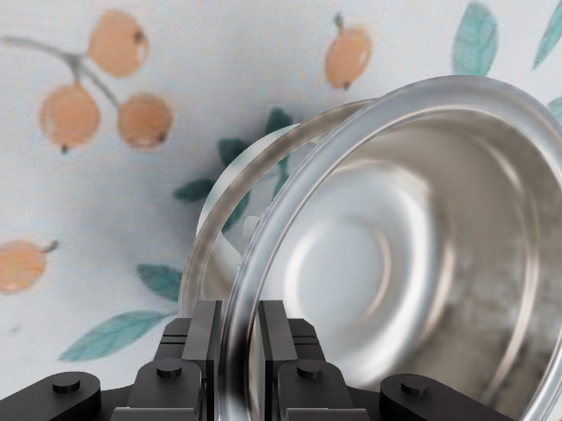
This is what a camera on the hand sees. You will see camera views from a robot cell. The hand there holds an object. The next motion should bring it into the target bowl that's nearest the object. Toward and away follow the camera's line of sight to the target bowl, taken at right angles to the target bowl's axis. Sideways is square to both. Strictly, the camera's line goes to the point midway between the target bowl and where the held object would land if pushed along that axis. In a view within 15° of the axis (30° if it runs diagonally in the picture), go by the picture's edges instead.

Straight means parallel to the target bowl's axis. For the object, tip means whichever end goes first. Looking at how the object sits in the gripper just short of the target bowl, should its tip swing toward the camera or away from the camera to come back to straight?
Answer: Its tip should swing 12° toward the camera.

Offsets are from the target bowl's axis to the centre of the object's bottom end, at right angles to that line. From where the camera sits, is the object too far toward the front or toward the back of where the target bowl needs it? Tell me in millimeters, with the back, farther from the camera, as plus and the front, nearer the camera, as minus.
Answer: -20.4 mm

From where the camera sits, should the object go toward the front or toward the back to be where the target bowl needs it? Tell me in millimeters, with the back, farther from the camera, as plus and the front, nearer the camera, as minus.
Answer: +20.4 mm

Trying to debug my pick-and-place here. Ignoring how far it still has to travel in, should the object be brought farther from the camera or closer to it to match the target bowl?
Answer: Farther

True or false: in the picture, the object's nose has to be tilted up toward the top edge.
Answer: True

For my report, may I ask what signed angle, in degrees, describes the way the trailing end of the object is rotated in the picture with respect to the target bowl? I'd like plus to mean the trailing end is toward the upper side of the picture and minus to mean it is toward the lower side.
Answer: +12°

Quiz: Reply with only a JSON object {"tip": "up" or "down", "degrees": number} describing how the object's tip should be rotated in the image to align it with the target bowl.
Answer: {"tip": "up", "degrees": 12}
